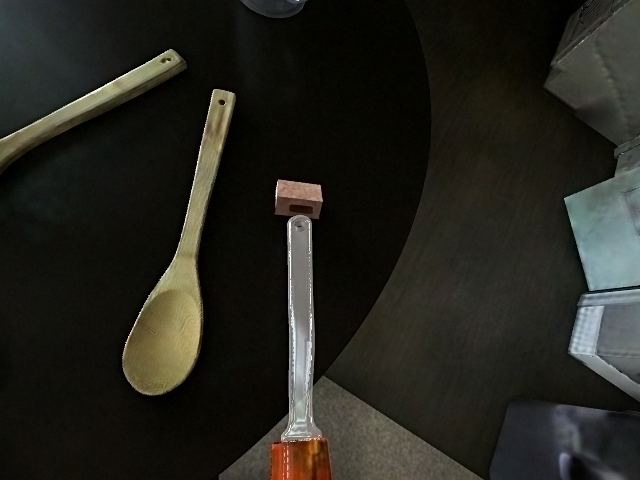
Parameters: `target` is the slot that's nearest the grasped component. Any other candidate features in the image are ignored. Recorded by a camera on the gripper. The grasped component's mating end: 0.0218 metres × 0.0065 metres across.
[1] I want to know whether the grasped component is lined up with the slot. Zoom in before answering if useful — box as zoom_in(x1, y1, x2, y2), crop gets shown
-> zoom_in(250, 180, 360, 290)
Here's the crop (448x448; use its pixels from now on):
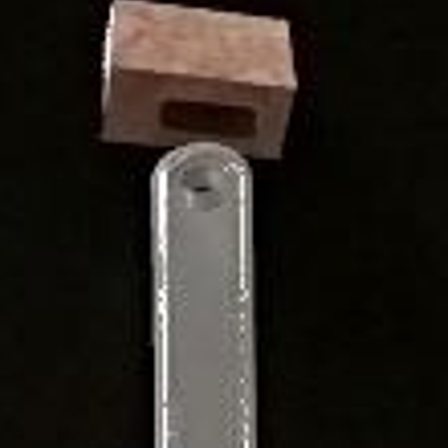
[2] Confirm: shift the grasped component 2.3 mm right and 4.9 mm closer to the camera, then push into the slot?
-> No. That move goes the wrong way. Swing the grasped component's rear end 8° closer to the camera, pivoting on its leading end. Roll it 17° clockwise, as seen from its rear end. Move the grasped component 2.3 mm right and 4.9 mm farther from the camera. Then guide it straight in.
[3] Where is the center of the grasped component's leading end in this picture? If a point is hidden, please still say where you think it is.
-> (201, 149)
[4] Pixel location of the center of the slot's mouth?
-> (209, 119)
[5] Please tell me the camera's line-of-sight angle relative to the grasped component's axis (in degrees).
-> 46
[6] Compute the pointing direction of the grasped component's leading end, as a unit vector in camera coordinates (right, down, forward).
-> [-0.06, -0.77, 0.64]
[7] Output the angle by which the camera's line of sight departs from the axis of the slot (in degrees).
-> 36
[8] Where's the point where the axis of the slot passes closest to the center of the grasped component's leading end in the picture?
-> (211, 166)
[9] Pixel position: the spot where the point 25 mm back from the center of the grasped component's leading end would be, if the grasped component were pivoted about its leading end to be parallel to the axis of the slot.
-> (203, 222)
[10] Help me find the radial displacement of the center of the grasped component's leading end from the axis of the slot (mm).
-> 5.4
